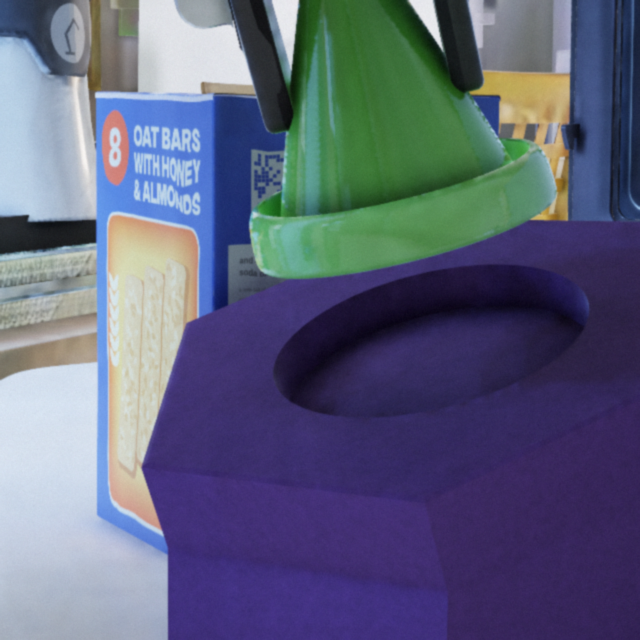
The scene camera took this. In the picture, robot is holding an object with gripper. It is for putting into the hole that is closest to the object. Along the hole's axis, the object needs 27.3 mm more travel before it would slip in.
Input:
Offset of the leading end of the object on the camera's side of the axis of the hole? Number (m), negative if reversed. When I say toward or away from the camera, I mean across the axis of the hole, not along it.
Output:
0.0010

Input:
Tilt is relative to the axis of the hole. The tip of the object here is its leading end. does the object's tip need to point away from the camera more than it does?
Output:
yes

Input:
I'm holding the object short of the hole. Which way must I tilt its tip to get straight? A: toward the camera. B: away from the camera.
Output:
B
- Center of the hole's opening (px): [429, 336]
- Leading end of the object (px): [407, 231]
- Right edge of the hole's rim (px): [586, 297]
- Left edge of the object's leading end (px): [259, 269]
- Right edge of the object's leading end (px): [557, 194]
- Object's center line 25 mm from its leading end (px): [381, 126]
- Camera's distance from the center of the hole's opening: 43.0 cm
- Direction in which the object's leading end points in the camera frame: [0.25, 0.94, 0.22]
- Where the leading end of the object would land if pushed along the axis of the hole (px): [433, 336]
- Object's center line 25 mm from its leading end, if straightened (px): [382, 130]
